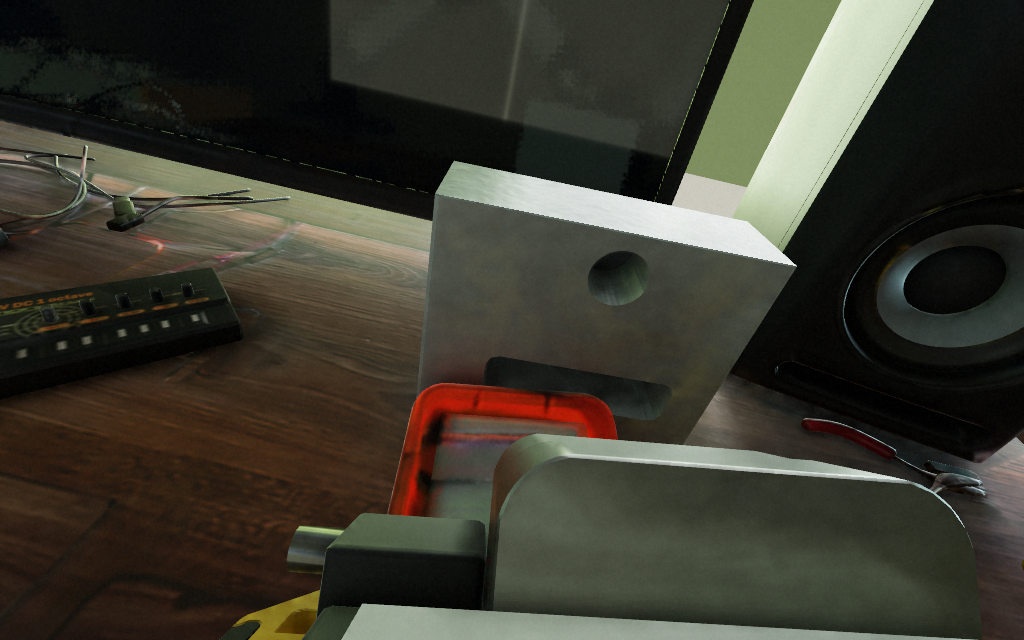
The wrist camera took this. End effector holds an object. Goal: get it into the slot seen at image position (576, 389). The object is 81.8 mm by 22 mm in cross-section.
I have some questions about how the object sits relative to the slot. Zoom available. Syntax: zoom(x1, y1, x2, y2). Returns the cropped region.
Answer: zoom(320, 40, 920, 640)
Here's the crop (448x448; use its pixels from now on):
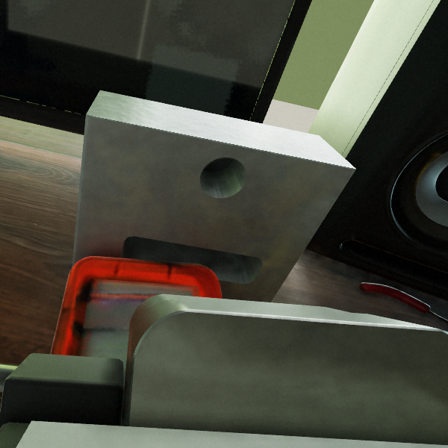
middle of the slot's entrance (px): [191, 261]
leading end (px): [144, 267]
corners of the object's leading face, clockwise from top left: [85, 253], [205, 262], [199, 281], [86, 273]
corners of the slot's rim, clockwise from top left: [125, 234], [266, 259], [251, 285], [119, 263]
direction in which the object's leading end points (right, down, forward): [0.02, -0.68, 0.73]
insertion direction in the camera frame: [0.04, -0.56, 0.83]
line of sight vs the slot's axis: 44°
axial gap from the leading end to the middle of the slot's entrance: 5.0 mm
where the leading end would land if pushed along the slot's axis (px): [144, 261]
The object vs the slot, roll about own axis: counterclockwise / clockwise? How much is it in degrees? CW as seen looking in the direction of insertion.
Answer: counterclockwise, 6°
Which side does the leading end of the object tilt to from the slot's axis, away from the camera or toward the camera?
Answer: toward
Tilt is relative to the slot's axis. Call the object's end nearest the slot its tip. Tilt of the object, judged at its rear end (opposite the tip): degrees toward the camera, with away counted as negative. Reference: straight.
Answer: -9°
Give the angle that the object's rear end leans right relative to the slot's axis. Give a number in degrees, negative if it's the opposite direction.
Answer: 0
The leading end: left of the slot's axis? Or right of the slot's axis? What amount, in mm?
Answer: left, 27.4 mm
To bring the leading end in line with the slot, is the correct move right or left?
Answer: right
